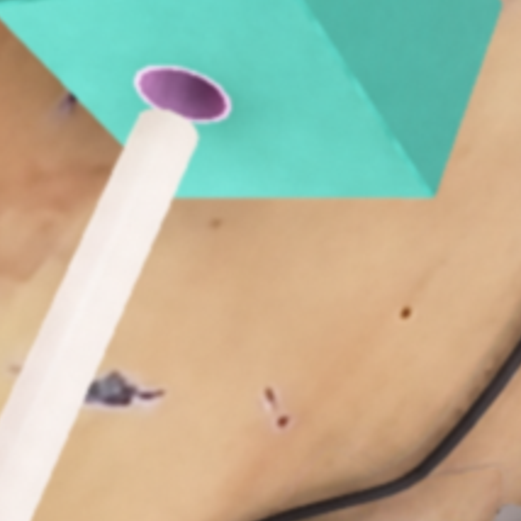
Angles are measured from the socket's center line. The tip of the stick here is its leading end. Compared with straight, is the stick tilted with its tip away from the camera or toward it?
It's tilted with its tip away from the camera.
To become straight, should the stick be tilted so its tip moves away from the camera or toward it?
It should be tilted so its tip moves toward the camera.
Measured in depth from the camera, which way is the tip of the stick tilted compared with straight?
Away from the camera
